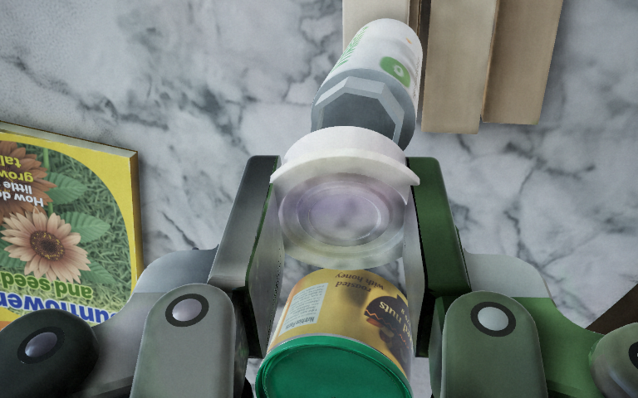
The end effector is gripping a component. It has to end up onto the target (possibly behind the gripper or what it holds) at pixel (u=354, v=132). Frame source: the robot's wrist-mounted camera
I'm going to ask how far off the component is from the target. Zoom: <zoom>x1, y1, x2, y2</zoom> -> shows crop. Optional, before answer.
<zoom>210, 40, 470, 300</zoom>
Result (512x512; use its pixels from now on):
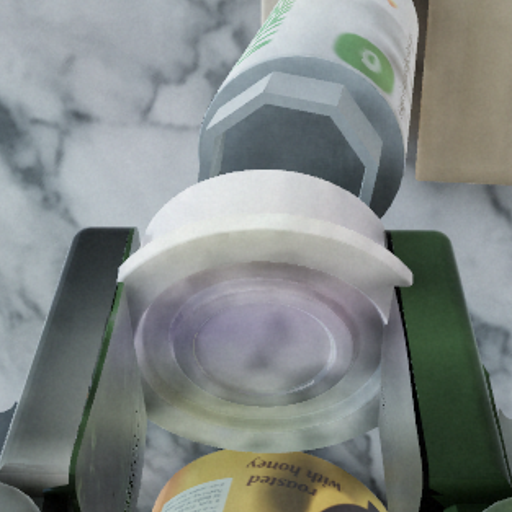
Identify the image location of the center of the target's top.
[284, 182]
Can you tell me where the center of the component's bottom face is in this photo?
[265, 268]
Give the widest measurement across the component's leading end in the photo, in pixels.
256 px
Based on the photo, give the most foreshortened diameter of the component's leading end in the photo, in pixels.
187 px
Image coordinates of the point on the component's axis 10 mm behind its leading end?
[263, 333]
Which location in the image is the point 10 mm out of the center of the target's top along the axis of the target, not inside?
[272, 213]
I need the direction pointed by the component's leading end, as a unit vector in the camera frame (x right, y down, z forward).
[0.06, -0.72, 0.69]
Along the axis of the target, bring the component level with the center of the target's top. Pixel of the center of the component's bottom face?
[288, 204]
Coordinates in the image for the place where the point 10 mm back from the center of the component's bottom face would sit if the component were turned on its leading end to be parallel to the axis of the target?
[250, 310]
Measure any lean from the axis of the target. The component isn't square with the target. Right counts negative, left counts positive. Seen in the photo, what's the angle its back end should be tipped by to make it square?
12.3°
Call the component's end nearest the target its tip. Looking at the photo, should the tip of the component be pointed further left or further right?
It should be pointed further right.
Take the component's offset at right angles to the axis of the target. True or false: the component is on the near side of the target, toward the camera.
False
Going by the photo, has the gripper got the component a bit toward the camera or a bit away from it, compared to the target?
A bit away from the camera, 3 mm.
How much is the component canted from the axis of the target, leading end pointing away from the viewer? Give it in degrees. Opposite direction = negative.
-14.0
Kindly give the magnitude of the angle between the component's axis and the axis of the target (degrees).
18.5 degrees
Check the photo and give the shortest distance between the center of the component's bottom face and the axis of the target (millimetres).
3 mm
